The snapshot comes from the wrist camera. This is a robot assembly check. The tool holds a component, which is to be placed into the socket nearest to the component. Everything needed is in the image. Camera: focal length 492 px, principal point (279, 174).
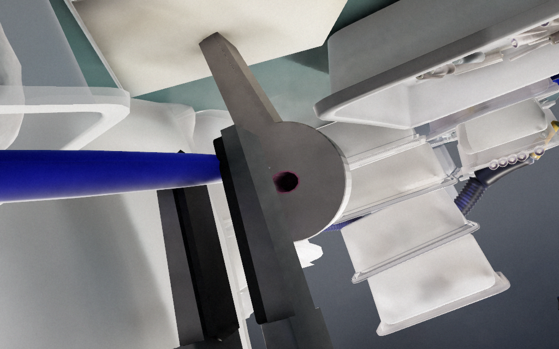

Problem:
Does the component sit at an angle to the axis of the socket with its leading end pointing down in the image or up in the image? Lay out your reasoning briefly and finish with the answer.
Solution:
Leading end at (269, 167)
50 mm back along its center line: (196, 170)
If it were straight, that would be at (218, 162)
The difference has a component of 7.7 px down in the image
At about 4.18 px/mm, that's 7.7 / 4.18 = 1.8 mm
Its back end leans asin(1.8 / 50) = 2° that way, so its leading end points up in the image
Answer: up
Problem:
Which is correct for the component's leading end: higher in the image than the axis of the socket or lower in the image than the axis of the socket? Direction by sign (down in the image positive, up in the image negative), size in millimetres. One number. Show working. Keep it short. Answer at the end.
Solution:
Leading end at (269, 167), socket at (284, 182)
Gap along the axis ≈ 25.0 mm
Pushed straight in, it lands at (285, 169)
Its miss has a component of 12.7 px up in the image
Scale that way ≈ 2.59 px/mm
Offset = 12.7 / 2.59 = 4.9 mm
Answer: -4.9
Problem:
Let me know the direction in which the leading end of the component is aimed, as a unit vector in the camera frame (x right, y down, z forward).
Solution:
[0.33, -0.03, 0.94]
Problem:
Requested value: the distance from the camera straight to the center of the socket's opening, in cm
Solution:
19.0 cm
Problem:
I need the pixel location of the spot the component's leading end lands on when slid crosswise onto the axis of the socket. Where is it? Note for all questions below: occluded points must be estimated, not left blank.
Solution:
(268, 182)
